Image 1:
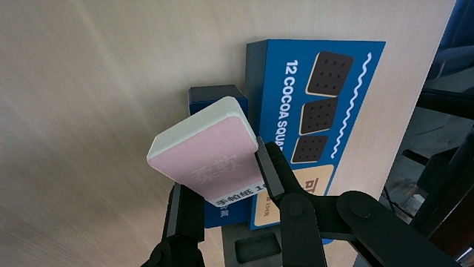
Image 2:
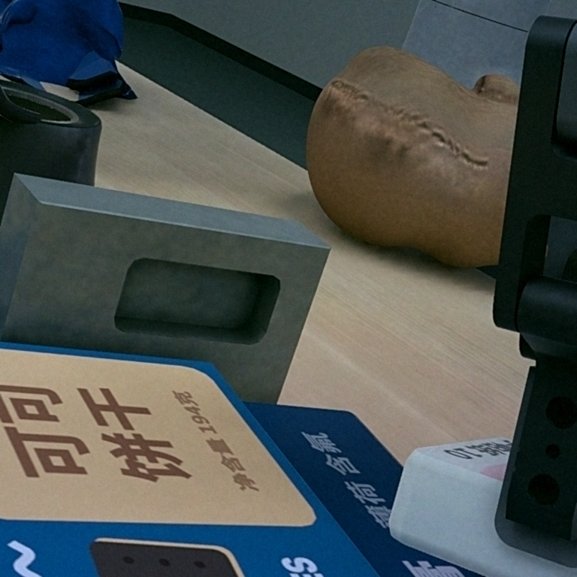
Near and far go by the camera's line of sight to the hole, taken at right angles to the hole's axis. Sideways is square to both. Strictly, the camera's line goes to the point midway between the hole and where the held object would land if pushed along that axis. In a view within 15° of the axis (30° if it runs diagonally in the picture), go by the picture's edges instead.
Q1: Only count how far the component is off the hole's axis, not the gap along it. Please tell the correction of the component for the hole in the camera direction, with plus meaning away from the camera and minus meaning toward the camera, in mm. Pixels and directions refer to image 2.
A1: -8.7 mm

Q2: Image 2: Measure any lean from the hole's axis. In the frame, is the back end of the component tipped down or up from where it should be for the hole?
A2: up

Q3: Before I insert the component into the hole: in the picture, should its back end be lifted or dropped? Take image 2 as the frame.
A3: Dropped

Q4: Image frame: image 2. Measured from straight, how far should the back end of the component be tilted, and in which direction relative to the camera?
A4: 17°, toward the camera

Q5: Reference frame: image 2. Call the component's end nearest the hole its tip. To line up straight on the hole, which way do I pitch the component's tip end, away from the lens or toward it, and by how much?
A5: Away from the lens, 17°

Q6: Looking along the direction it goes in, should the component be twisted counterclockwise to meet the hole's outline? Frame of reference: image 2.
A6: Yes.

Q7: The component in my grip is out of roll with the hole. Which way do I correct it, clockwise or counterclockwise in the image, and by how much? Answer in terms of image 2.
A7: Counterclockwise, by 5°.

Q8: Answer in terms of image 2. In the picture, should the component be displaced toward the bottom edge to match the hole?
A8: Yes

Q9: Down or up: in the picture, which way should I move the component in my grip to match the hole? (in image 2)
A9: down

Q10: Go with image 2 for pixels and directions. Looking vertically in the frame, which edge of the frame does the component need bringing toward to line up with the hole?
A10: The bottom edge
